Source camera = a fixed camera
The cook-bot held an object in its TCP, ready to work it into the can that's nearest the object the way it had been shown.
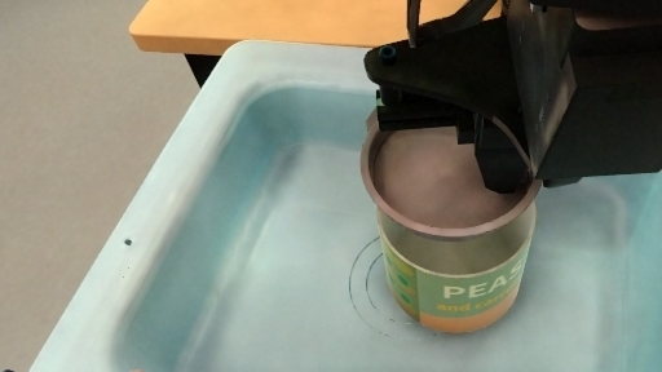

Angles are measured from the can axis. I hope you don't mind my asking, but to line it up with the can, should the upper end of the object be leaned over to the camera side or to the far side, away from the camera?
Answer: Far side
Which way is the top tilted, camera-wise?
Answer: Toward the camera.
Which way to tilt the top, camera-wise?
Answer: Away from the camera.
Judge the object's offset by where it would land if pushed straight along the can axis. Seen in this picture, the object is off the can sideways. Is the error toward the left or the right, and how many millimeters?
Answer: Toward the left, 2.5 mm
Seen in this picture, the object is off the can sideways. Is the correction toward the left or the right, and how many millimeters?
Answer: Toward the right, 2.5 mm
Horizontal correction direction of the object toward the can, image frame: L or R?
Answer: R
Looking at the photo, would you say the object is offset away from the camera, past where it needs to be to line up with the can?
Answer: Yes
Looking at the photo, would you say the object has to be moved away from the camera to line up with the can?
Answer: No
